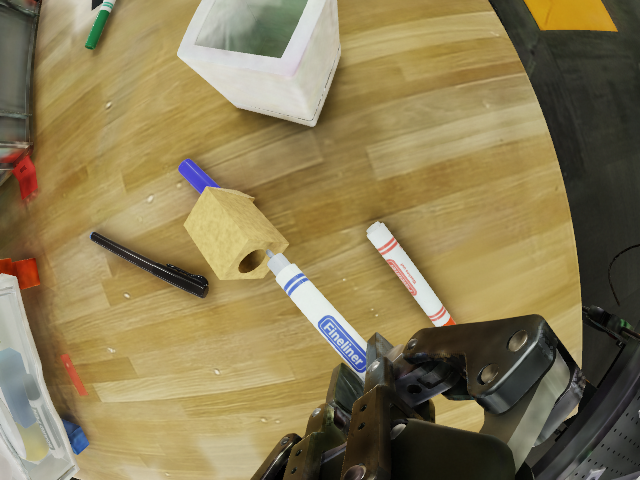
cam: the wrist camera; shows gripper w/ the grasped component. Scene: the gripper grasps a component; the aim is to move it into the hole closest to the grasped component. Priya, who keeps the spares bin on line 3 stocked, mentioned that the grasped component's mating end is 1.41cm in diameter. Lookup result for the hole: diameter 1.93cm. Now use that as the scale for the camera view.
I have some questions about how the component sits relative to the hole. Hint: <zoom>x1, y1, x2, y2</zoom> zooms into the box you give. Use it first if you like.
<zoom>190, 180, 330, 320</zoom>
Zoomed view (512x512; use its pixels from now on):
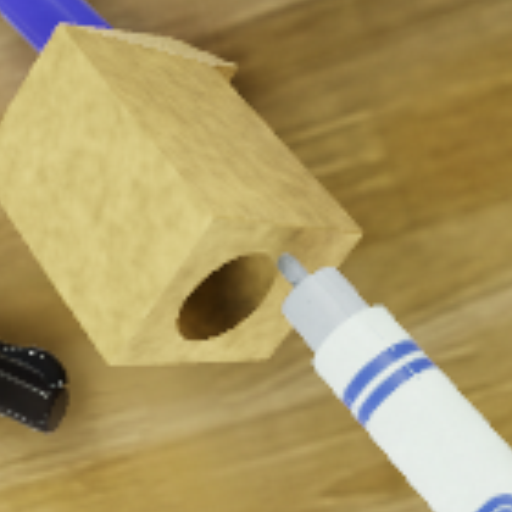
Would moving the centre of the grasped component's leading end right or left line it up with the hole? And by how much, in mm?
Left, 11 mm
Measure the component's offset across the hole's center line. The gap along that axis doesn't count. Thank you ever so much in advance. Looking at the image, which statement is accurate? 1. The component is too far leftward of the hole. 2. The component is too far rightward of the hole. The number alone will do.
2
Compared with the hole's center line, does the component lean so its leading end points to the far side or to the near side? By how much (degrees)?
Near side, 4 degrees
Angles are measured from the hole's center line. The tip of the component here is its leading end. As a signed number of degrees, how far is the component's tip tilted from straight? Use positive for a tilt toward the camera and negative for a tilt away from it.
+4°
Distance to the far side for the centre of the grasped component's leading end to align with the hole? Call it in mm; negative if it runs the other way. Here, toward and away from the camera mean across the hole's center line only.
1
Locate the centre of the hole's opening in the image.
(227, 298)
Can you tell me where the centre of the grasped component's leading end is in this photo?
(280, 256)
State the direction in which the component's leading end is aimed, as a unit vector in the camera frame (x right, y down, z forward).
[-0.65, -0.68, 0.33]
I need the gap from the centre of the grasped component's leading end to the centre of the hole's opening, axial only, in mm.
1 mm
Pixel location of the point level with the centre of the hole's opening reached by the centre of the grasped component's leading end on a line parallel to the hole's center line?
(277, 252)
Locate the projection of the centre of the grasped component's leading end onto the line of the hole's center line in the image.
(230, 302)
